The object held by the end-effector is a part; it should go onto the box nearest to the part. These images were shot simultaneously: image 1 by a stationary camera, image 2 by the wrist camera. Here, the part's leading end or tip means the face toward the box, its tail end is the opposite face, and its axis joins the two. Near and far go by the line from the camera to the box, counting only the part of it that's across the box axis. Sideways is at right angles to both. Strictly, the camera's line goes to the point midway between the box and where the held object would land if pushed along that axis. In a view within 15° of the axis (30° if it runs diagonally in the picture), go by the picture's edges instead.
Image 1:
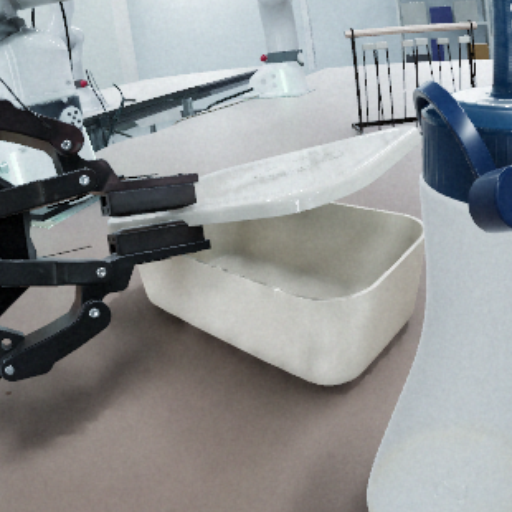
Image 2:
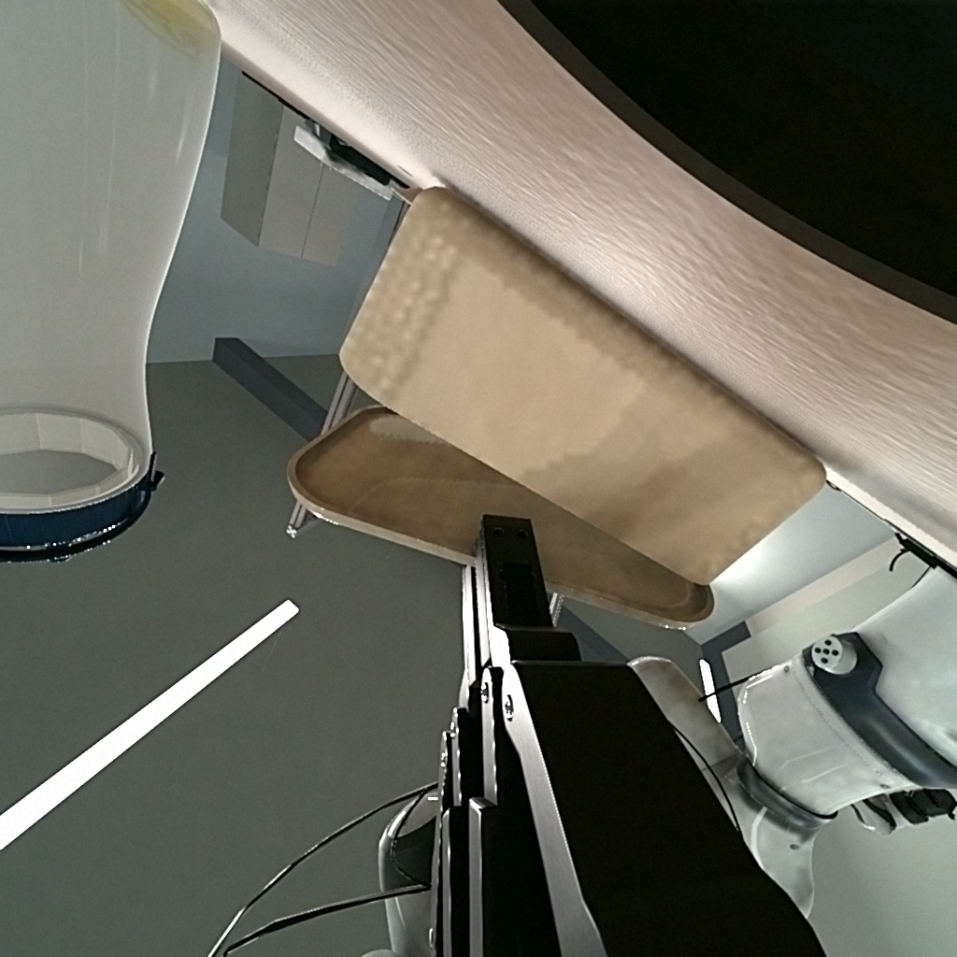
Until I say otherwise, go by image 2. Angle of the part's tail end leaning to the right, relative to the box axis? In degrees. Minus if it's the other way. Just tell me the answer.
15
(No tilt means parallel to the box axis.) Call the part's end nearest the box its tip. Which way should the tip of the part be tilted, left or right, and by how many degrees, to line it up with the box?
Right, 15 degrees
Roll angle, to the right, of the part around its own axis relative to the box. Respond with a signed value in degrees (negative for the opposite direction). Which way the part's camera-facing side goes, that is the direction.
-3
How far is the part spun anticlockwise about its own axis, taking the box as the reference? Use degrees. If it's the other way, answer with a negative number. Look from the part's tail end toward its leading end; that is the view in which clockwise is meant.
3
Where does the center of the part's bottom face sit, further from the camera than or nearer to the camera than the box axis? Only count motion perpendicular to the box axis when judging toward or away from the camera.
Nearer
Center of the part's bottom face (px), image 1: (250, 188)
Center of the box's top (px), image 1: (264, 226)
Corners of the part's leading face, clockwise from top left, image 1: (92, 235), (211, 179), (436, 128), (341, 208)
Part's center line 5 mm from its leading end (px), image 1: (248, 180)
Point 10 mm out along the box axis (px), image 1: (263, 212)
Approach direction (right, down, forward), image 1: [0.15, 0.96, 0.24]
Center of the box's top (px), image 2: (543, 437)
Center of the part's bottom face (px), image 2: (509, 486)
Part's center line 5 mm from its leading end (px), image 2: (507, 493)
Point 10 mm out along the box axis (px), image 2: (532, 452)
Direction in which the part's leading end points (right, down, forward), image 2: [0.28, -0.82, -0.50]
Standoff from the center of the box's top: 29 mm
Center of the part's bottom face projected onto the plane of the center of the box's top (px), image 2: (542, 445)
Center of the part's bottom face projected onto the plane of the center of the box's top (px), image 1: (255, 232)
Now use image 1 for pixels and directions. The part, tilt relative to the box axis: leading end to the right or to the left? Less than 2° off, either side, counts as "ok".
Right
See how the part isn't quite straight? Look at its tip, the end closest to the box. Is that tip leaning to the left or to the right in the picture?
Right
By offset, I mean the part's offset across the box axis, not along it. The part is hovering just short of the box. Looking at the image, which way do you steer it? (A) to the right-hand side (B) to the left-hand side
A
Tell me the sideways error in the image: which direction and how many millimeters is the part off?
Left, 6 mm
